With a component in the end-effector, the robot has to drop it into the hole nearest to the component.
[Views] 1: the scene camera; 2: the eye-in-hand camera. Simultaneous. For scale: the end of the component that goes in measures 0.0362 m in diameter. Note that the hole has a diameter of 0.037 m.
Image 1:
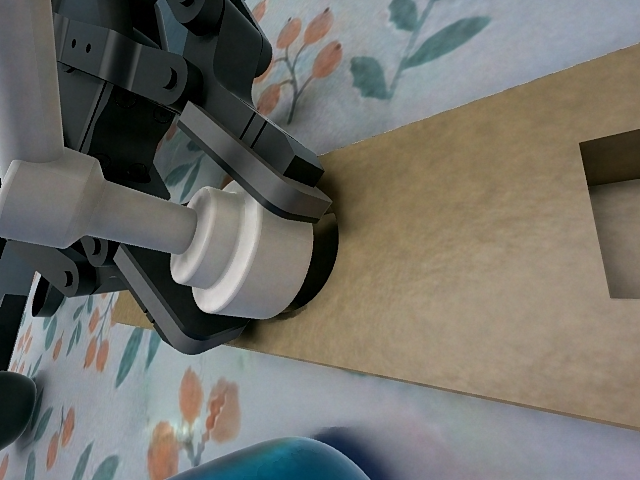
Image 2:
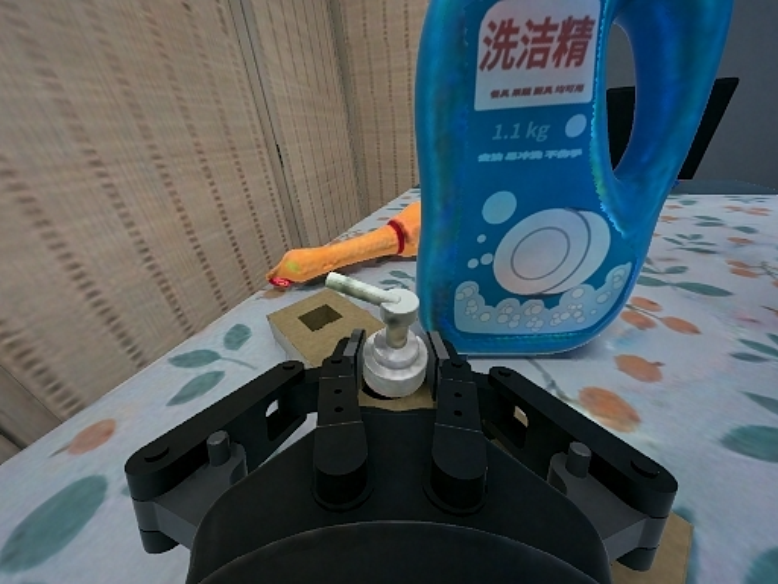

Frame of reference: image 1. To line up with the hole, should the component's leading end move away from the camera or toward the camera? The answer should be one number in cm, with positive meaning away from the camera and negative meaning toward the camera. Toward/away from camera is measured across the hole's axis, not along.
-0.14
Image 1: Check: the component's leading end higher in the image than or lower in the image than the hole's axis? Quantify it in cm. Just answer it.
lower, 0.32 cm
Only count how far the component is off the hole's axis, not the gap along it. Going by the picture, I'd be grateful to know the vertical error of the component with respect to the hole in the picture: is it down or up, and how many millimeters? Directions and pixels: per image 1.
Down, 3.2 mm
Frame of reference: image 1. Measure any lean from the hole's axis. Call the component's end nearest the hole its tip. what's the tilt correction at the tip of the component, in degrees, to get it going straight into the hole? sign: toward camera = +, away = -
-9°
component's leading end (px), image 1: (273, 255)
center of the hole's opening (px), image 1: (286, 248)
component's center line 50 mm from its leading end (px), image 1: (38, 192)
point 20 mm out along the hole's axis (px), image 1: (230, 229)
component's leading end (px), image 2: (393, 369)
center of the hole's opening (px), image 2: (388, 373)
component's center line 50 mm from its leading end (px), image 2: (399, 304)
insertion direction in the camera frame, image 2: [0.06, 0.85, 0.52]
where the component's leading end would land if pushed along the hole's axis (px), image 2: (394, 372)
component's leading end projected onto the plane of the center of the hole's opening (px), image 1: (280, 257)
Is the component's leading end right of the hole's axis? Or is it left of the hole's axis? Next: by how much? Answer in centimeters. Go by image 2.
right, 0.35 cm
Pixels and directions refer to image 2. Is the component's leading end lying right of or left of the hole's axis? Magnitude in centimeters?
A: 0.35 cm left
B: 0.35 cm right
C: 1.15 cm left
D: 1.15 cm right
B
